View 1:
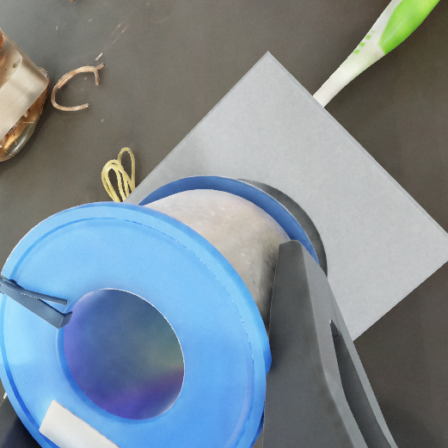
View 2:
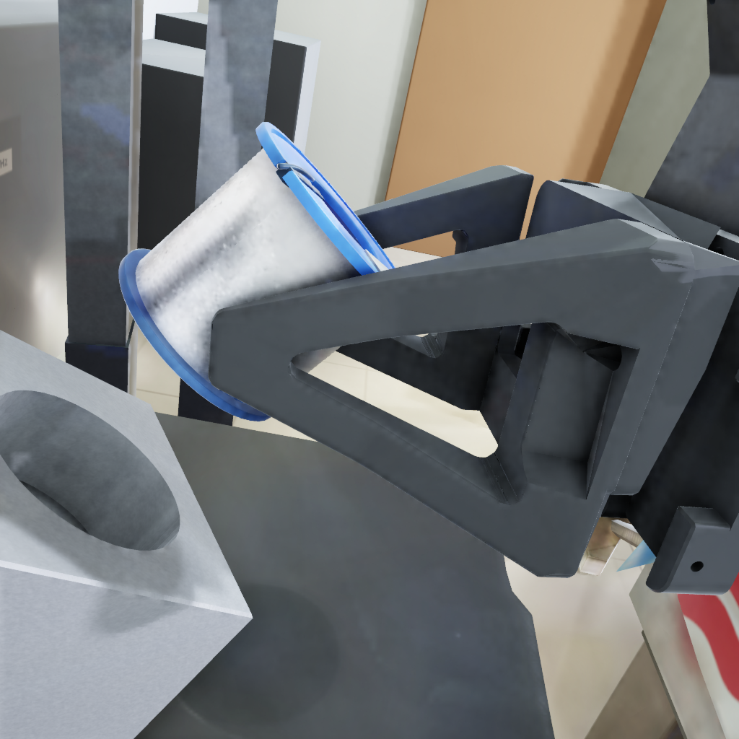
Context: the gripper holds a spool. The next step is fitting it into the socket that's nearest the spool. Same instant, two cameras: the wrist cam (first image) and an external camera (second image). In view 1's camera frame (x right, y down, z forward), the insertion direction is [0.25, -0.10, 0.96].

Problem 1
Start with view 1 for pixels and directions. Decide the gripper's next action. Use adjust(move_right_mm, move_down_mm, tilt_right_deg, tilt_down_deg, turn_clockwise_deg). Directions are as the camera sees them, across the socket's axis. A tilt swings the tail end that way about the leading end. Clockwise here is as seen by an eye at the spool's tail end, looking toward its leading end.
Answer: adjust(-2.8, 2.2, 9, -7, 0)
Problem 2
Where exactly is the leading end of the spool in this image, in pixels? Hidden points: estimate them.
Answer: [213, 285]
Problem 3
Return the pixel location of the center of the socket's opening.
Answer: [234, 270]
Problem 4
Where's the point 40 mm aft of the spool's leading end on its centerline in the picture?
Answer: [121, 355]
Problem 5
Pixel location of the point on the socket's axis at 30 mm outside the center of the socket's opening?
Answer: [209, 289]
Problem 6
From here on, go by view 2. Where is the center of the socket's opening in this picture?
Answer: [93, 466]
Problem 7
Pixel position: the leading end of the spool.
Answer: [203, 336]
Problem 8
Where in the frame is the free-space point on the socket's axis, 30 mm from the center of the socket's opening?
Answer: [183, 371]
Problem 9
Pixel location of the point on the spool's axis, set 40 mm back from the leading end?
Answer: [338, 221]
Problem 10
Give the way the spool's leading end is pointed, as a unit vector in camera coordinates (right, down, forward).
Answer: [-0.77, 0.60, 0.21]
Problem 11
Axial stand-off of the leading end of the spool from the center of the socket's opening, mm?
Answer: 38.2 mm
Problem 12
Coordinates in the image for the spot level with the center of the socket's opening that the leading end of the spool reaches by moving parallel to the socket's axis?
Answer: [91, 456]
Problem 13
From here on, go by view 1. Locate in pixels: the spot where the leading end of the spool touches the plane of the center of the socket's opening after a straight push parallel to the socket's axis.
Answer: [244, 262]
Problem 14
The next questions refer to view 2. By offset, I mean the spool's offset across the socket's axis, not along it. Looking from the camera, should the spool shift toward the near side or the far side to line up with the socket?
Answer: Near side
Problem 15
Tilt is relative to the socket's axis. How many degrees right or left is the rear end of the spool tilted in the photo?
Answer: 6° right.
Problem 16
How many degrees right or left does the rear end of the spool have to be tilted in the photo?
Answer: 6° left.
